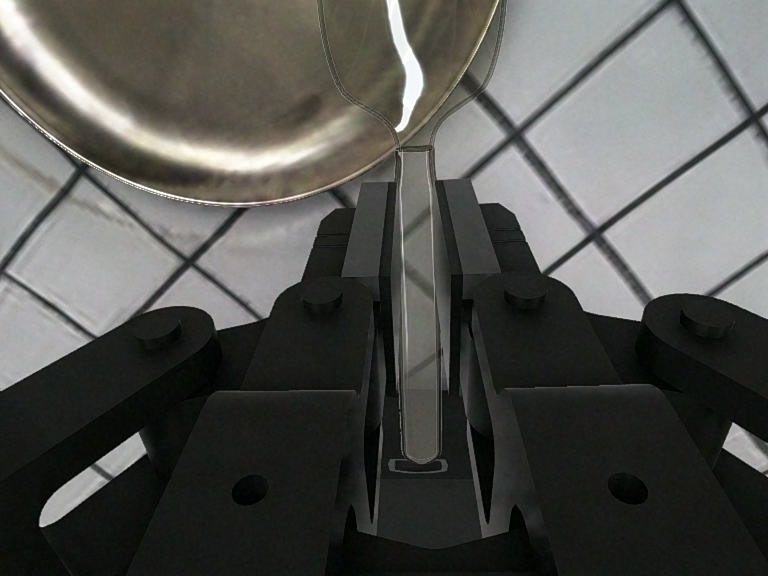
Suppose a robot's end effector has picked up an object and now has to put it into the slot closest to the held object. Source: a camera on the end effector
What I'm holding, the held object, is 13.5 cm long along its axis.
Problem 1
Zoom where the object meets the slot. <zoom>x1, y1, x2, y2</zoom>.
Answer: <zoom>330, 310, 540, 520</zoom>
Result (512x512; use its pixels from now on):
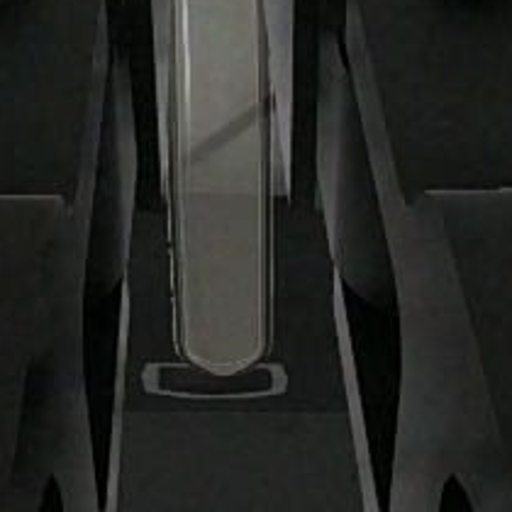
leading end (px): (224, 374)
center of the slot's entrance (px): (214, 380)
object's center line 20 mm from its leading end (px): (220, 238)
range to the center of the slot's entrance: 15.7 cm
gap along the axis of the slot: 5 mm
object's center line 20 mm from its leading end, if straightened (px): (224, 227)
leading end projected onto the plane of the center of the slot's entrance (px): (224, 405)
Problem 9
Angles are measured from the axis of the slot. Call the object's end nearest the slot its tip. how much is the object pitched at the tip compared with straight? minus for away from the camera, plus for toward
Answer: -5°
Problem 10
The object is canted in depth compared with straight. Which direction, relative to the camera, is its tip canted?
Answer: Away from the camera
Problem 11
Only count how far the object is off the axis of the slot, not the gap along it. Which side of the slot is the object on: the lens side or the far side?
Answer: the lens side
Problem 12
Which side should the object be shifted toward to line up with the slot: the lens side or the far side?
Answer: the far side
